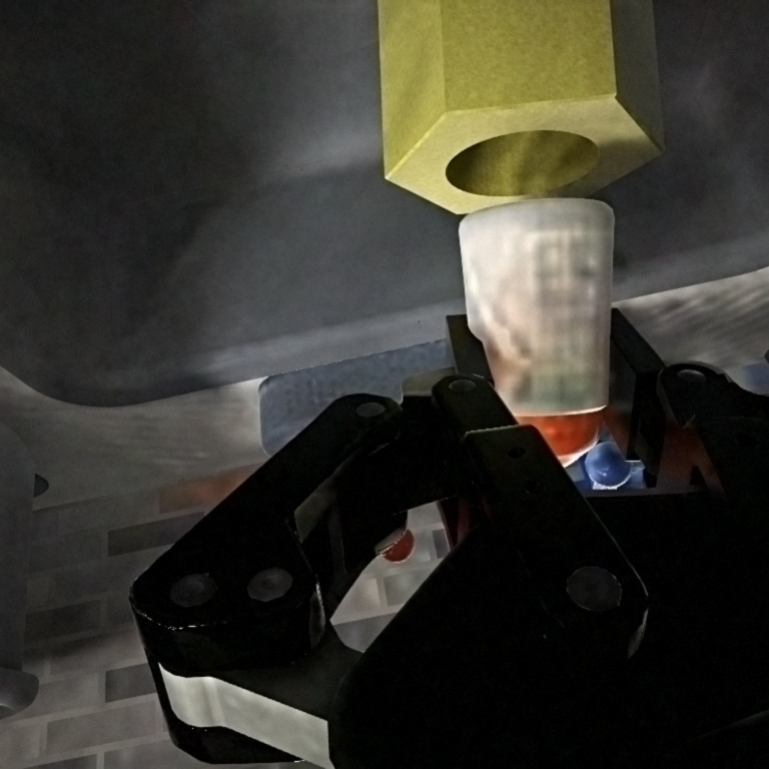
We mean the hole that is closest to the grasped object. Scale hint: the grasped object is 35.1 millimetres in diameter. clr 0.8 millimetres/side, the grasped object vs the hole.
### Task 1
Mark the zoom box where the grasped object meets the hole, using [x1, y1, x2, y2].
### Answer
[260, 0, 710, 450]
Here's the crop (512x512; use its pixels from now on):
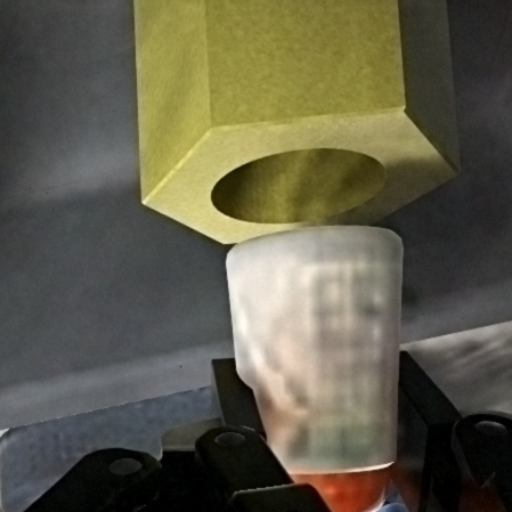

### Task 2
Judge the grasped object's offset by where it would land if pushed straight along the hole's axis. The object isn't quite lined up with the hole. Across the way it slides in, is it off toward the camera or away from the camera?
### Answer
toward

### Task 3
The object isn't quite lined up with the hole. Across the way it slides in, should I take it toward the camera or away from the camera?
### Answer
away

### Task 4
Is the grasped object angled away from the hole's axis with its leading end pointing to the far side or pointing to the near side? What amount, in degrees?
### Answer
near side, 10 deg

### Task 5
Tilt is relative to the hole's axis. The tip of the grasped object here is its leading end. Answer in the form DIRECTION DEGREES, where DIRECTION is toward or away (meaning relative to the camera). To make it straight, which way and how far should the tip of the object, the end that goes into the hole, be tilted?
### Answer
away 10
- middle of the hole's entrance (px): (296, 190)
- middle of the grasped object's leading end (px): (311, 241)
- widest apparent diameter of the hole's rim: 177 px
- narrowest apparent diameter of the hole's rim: 72 px
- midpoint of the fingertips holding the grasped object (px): (303, 397)
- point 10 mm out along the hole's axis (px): (299, 235)
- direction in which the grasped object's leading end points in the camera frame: [-0.05, -1.00, -0.07]
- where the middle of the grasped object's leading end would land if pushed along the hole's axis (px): (307, 176)
